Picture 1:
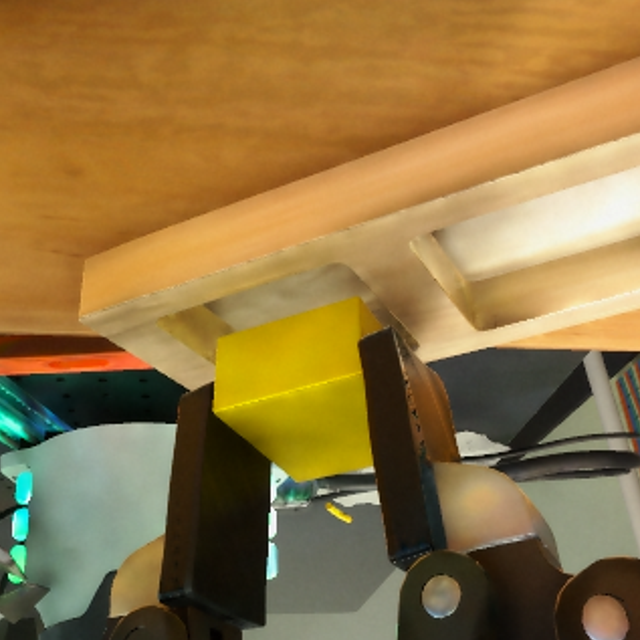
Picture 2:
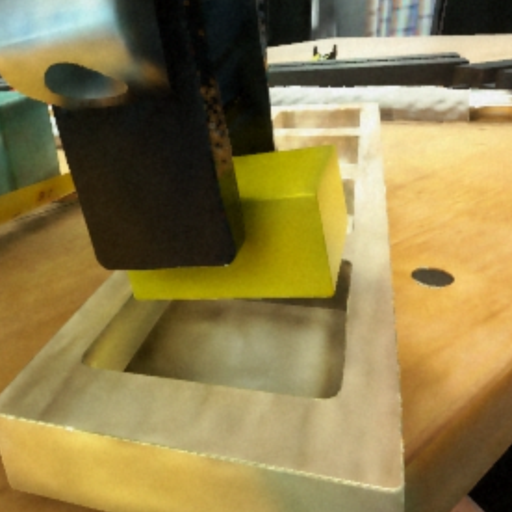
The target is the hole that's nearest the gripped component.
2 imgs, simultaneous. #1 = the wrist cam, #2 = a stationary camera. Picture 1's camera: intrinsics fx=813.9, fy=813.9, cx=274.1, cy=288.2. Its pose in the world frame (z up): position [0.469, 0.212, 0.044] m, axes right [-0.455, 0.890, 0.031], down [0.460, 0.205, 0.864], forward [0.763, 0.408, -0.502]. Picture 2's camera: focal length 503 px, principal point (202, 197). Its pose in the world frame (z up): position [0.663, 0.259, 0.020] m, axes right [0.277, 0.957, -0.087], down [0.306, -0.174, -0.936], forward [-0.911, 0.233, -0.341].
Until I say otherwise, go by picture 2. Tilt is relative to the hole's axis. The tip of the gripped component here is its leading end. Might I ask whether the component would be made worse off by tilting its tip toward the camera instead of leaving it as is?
Yes
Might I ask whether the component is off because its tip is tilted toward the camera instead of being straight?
Yes
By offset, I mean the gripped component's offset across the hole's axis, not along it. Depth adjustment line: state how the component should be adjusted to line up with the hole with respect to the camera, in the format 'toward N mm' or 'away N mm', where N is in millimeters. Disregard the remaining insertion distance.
toward 4.7 mm
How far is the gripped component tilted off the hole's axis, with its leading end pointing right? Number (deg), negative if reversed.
+7
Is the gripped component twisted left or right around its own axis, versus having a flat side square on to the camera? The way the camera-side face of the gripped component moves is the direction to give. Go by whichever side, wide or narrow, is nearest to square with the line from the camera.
left
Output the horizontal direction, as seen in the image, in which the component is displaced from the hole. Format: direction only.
right
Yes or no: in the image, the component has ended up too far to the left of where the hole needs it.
No
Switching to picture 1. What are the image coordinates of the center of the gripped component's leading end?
(324, 359)
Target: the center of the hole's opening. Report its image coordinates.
(292, 333)
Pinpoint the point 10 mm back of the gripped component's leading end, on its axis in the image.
(326, 406)
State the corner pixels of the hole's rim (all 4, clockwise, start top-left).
(149, 319), (342, 259), (423, 346), (254, 389)
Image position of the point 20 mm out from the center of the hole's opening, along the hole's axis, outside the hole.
(296, 432)
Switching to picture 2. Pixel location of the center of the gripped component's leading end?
(249, 260)
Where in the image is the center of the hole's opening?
(231, 305)
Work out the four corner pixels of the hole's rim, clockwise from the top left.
(169, 248), (352, 260), (340, 405), (74, 365)
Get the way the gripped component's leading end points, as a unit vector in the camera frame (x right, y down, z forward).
[0.20, 0.94, 0.27]
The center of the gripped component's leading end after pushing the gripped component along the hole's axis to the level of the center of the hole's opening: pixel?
(251, 290)
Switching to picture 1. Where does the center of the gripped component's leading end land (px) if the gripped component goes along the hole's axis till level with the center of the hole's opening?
(322, 331)
